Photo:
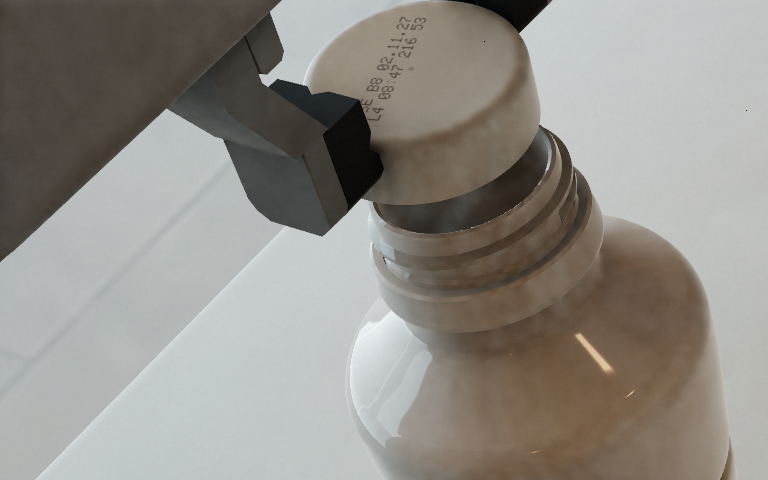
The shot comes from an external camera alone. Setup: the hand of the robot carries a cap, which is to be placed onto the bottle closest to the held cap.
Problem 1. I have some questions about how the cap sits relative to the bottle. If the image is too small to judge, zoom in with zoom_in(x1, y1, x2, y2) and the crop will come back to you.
zoom_in(190, 0, 630, 440)
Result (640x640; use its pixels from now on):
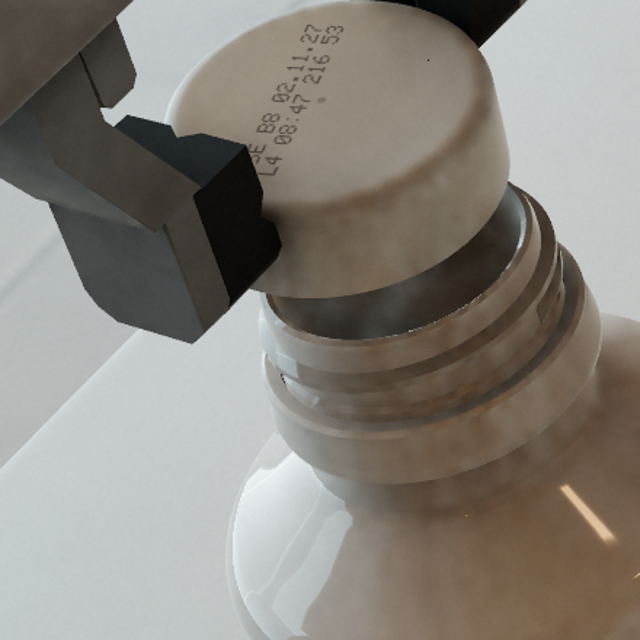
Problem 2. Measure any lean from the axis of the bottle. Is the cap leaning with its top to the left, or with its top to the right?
Top to the right
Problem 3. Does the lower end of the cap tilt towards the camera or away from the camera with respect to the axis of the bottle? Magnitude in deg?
7° away
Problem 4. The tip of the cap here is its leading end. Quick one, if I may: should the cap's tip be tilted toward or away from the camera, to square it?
Toward
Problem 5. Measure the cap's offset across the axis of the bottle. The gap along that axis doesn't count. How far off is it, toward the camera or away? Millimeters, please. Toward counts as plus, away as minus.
-7.2 mm
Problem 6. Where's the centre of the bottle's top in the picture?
[394, 251]
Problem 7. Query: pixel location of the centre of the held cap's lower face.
[344, 185]
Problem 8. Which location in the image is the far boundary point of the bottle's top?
[365, 175]
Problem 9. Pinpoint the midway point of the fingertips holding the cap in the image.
[332, 160]
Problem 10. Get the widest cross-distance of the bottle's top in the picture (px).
292
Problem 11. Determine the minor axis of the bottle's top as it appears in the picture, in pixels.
167
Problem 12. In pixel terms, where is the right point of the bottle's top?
[531, 200]
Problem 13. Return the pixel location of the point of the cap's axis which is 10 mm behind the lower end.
[328, 119]
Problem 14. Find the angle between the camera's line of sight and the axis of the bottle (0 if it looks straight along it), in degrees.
55
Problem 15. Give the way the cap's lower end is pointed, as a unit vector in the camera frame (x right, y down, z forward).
[0.20, 0.71, 0.68]
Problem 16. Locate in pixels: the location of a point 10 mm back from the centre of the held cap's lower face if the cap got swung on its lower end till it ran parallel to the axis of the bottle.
[319, 116]
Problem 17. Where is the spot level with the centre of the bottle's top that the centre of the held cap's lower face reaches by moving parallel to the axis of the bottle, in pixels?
[360, 226]
